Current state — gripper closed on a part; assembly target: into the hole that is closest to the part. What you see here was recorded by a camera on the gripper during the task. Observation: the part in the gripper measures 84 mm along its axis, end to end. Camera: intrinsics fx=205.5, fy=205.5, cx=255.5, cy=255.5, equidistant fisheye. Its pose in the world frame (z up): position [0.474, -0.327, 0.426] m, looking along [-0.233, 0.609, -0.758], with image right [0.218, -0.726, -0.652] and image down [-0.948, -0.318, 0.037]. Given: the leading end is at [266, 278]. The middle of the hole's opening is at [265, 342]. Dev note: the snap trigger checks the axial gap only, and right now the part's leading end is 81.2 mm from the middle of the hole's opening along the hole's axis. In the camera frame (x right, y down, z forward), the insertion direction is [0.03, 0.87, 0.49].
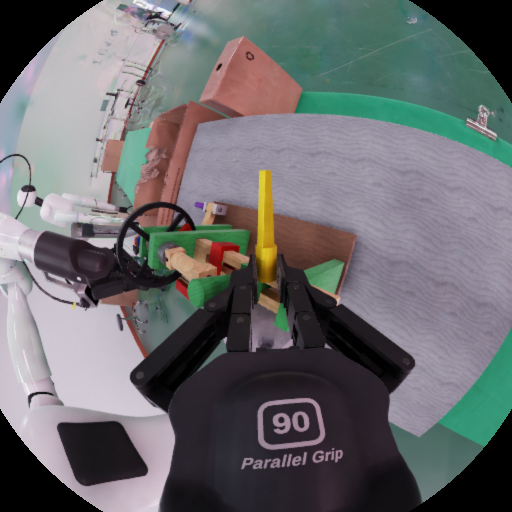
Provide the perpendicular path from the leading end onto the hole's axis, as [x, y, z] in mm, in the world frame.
[-0.9, -2.1, 2.4]
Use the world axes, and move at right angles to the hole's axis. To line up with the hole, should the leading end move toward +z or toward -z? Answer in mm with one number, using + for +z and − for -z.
2.4
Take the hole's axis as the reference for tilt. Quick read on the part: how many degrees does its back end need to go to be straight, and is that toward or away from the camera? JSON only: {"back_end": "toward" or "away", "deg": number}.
{"back_end": "toward", "deg": 11}
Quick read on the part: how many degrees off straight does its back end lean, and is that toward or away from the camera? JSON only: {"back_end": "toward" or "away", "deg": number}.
{"back_end": "away", "deg": 11}
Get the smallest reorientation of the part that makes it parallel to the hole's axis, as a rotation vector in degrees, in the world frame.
[3, -9, -7]
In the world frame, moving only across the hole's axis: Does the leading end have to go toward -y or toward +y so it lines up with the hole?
-y
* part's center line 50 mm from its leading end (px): [265, 216]
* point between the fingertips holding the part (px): [265, 263]
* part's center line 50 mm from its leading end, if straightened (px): [265, 219]
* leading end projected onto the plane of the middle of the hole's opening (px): [266, 340]
